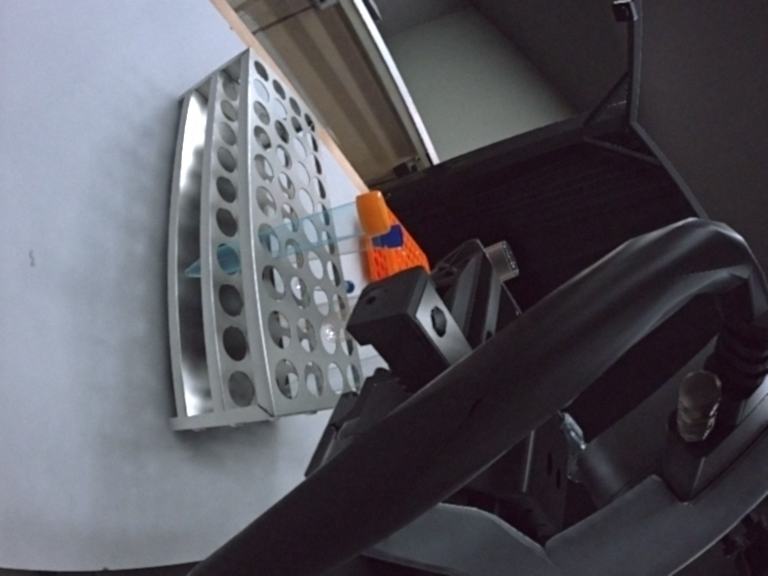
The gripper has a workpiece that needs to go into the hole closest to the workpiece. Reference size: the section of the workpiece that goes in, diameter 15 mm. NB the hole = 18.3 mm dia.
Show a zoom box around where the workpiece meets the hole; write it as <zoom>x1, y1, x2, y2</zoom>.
<zoom>270, 290, 370, 390</zoom>
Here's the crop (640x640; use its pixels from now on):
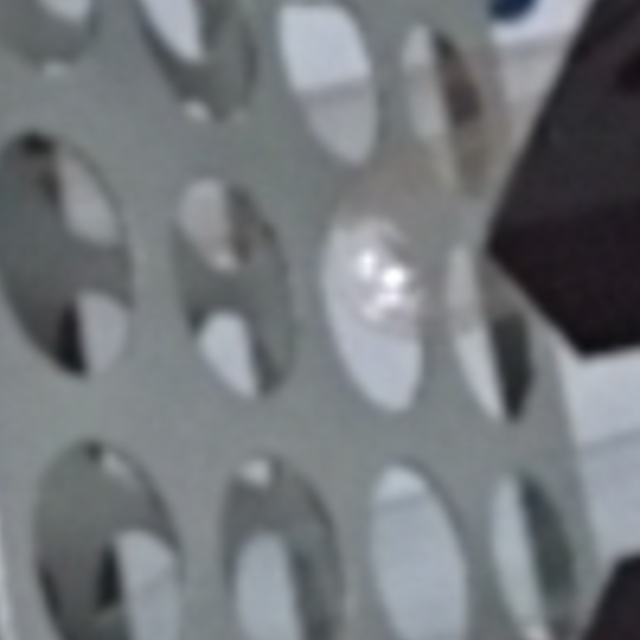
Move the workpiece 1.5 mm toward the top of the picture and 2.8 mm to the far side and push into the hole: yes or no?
No. That move goes the wrong way. Tilt the workpiece's tail end 5° toward the bottom of the picture and 10° to the far side, pivoting on its leading end. Move the workpiece 1.5 mm toward the top of the picture and 2.8 mm to the near side. Then guide it straight in.
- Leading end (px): (353, 272)
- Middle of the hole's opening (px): (236, 286)
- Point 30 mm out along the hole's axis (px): (563, 194)
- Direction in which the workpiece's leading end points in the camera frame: [-0.82, 0.35, 0.45]
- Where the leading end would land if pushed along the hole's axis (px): (257, 299)
